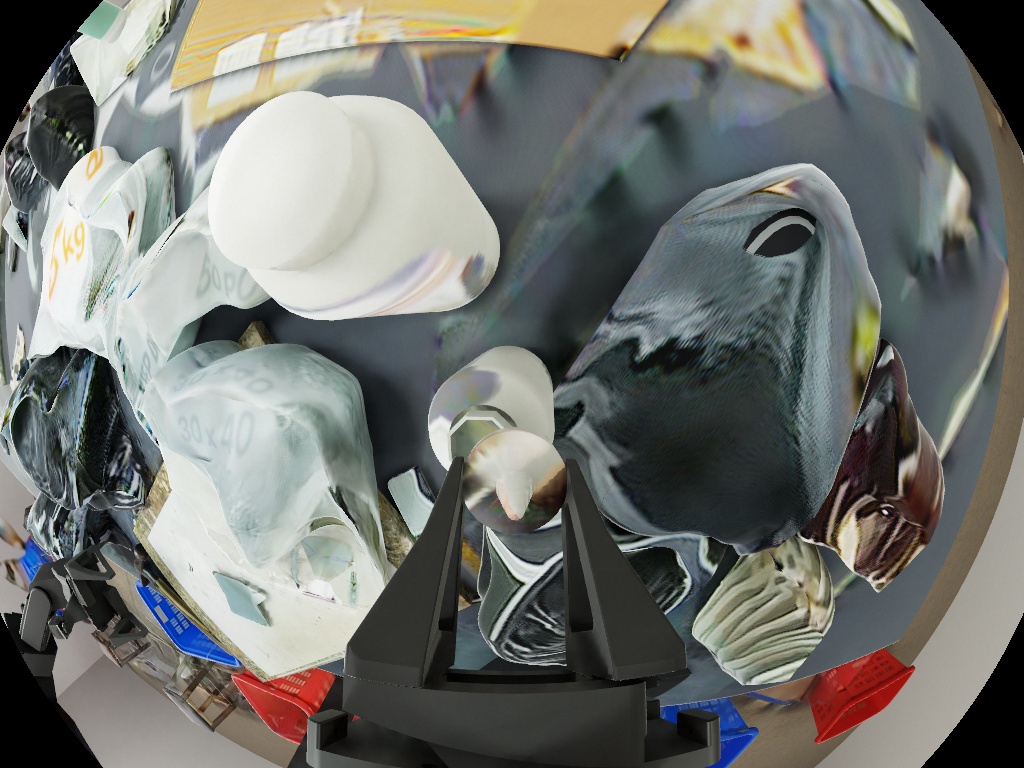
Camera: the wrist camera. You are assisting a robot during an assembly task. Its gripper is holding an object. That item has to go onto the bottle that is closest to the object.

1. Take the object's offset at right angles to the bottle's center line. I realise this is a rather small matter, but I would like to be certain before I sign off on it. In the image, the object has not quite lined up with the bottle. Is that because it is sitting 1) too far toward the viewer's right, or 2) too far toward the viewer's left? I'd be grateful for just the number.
1
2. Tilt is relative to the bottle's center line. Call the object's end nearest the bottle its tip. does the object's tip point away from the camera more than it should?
yes
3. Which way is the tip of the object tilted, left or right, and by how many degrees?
Left, 2 degrees
